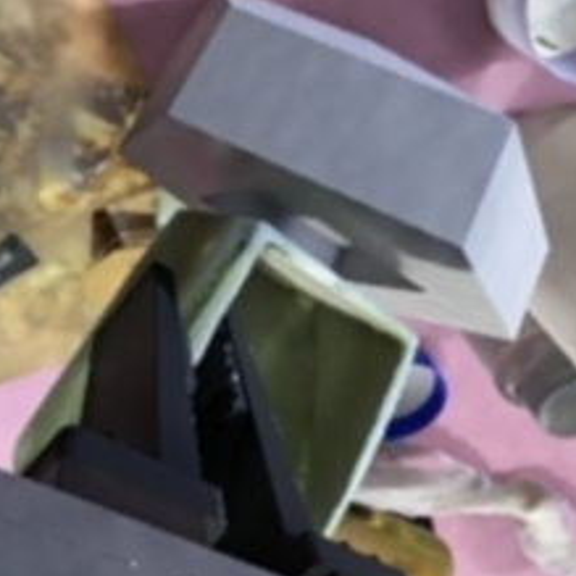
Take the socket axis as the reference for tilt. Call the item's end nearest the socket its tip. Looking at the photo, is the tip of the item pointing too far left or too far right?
It's pointing too far right.

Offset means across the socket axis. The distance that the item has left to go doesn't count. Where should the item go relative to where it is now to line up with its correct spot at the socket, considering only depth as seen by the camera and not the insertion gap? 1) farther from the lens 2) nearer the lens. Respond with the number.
1
